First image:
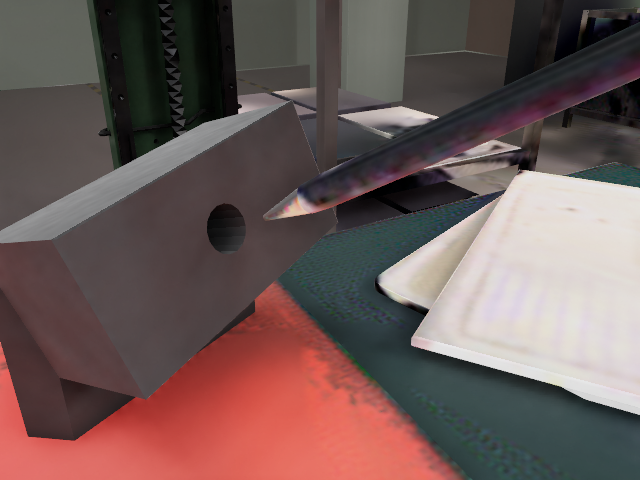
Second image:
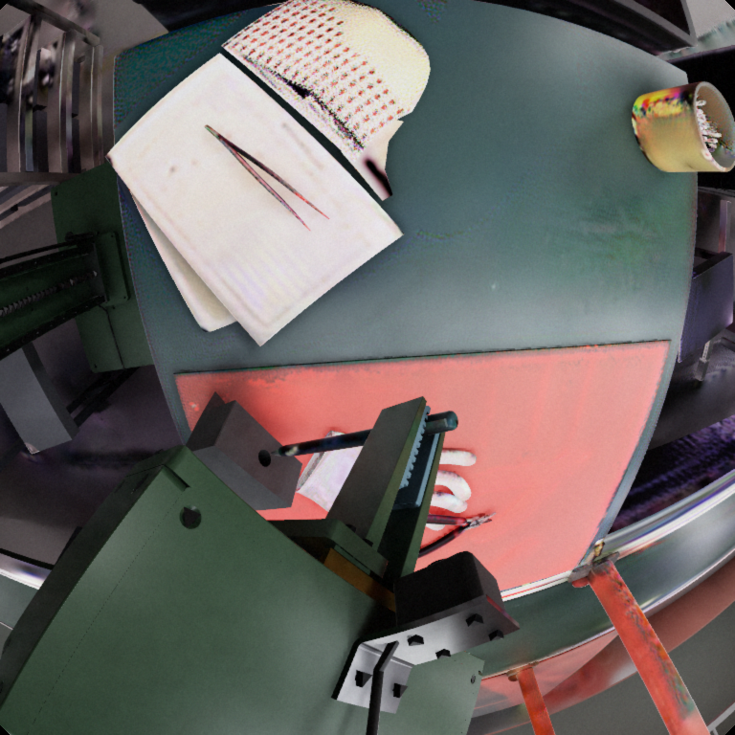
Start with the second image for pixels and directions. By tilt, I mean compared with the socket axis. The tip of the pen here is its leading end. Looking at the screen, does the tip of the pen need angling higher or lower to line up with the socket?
Lower
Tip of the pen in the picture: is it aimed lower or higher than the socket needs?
higher
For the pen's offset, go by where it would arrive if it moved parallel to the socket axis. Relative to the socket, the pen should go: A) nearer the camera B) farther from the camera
B
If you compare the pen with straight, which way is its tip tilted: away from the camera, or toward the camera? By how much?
Away from the camera, 15 degrees
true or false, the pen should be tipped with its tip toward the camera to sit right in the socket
true
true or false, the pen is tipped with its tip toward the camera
false
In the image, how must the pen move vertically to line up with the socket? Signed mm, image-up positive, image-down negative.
-2.2 mm
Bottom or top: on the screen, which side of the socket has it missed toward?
top
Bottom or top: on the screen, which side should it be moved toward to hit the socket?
bottom
